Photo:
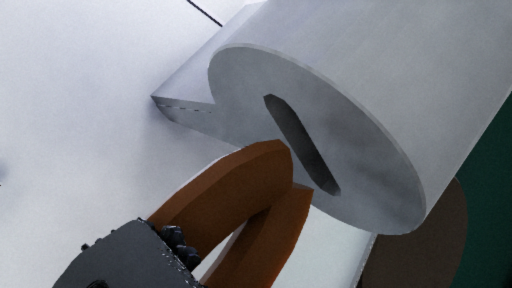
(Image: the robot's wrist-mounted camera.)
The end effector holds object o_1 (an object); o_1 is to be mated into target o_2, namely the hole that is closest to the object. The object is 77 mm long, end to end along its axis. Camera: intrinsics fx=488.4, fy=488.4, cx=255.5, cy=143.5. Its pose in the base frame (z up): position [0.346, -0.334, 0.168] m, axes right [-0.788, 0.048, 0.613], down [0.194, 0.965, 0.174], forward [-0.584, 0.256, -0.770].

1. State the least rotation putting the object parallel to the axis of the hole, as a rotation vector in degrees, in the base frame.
[0, 0, 1]
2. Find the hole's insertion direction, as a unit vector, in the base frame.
[-0.83, -0.56, 0.00]
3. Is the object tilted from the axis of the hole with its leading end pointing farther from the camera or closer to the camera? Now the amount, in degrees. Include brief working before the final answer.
Leading end at (293, 163)
30 mm back along its center line: (206, 263)
If it were straight, that would be at (207, 265)
The difference has a component of 0.3 px closer to the camera
At about 0.51 px/mm, that's 0.3 / 0.51 = 0.6 mm
Its rear end leans asin(0.6 / 30) = 1° that way, so its leading end points farther from the camera
Answer: 1° farther
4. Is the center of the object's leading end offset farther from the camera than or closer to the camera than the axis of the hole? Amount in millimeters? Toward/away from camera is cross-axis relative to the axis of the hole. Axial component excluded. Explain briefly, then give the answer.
Leading end at (293, 163), hole at (304, 149)
Gap along the axis ≈ 8.4 mm
Pushed straight in, it lands at (315, 138)
Its miss has a component of 15.2 px closer to the camera
Scale that way ≈ 1.67 px/mm
Offset = 15.2 / 1.67 = 9.1 mm
Answer: 9.1 mm closer
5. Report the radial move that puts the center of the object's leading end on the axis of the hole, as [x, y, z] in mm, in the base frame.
[-3.1, 4.6, -7.2]
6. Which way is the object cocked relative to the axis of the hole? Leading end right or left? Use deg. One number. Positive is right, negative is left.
1
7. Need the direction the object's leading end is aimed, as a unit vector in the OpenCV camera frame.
[0.64, -0.68, 0.36]
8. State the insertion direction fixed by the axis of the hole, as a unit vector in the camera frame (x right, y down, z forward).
[0.63, -0.70, 0.34]
